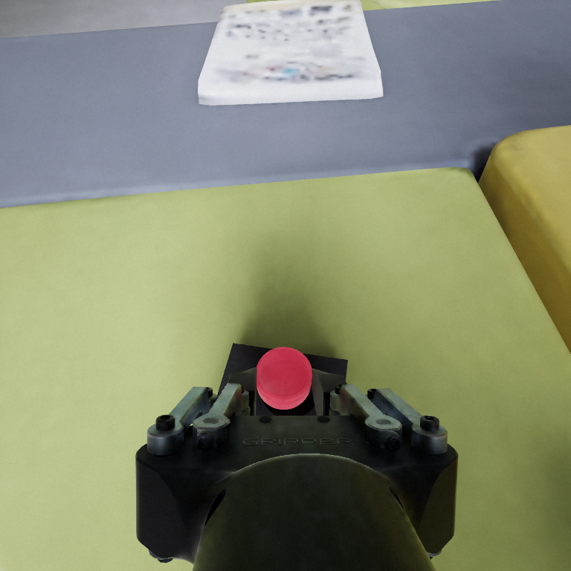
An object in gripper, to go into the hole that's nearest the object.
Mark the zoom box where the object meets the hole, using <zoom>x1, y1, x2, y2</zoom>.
<zoom>230, 330, 350, 450</zoom>
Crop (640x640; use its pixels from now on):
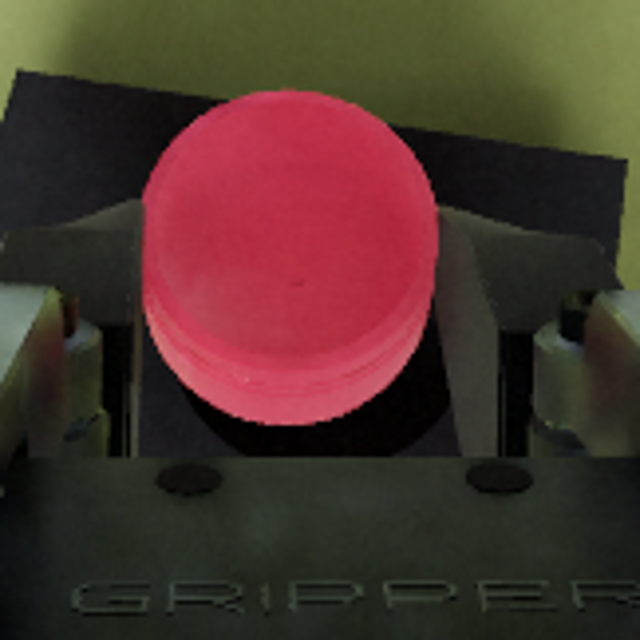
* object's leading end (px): x=286, y=291
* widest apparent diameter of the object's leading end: 277 px
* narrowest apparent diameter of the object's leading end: 264 px
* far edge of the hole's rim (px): x=305, y=178
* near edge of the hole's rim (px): x=338, y=472
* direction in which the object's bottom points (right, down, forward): [-0.02, 0.60, 0.80]
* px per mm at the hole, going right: 8.7
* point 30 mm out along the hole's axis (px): x=310, y=202
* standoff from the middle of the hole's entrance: 6.6 mm
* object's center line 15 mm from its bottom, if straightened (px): x=278, y=234
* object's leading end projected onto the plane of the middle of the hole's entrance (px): x=289, y=315
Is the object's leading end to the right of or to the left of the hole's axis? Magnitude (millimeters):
left, 3.6 mm
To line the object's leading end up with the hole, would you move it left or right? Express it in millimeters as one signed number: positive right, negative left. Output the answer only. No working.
+3.6
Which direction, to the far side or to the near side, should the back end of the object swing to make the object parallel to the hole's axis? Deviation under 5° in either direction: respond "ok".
ok
